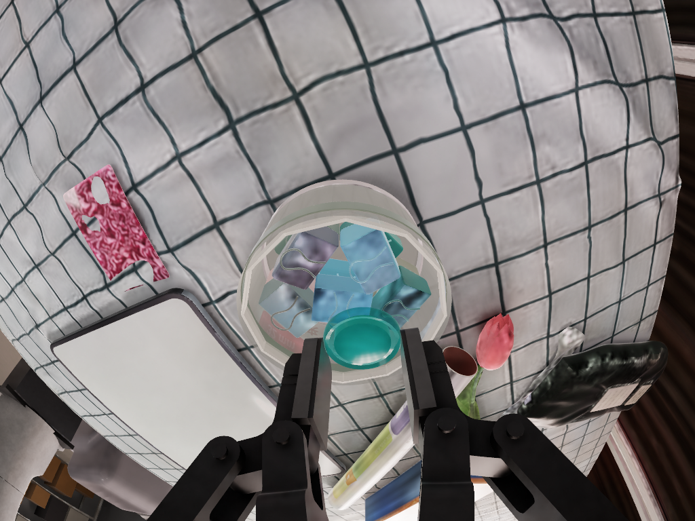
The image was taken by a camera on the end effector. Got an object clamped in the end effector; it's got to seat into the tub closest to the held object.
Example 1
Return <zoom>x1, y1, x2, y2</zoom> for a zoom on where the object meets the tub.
<zoom>190, 60, 570, 440</zoom>
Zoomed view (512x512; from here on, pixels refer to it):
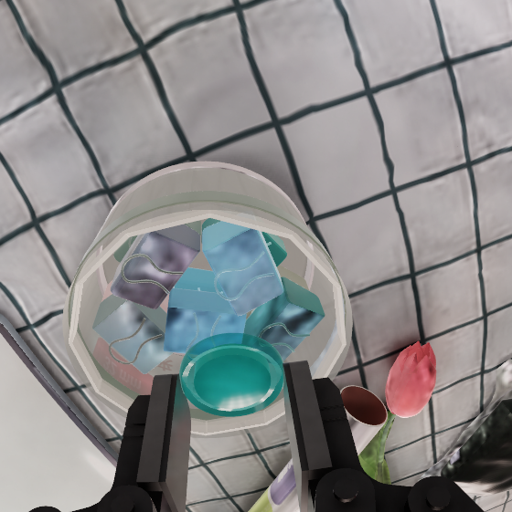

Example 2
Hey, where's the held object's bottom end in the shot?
x=231, y=370

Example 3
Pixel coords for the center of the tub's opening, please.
x=207, y=346

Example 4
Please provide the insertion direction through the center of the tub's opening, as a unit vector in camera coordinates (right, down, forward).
[-0.01, -0.51, 0.86]

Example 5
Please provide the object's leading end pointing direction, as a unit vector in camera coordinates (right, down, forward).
[0.01, -0.51, 0.86]

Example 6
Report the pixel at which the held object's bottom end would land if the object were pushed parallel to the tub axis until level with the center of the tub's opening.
x=228, y=323

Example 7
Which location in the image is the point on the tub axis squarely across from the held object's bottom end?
x=208, y=393

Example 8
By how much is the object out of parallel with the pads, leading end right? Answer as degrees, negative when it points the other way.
0

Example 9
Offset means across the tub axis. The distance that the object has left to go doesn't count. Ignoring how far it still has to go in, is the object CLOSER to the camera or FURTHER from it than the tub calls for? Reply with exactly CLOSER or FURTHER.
CLOSER

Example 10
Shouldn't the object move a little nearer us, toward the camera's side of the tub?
No

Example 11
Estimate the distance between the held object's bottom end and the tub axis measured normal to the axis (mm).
11.7
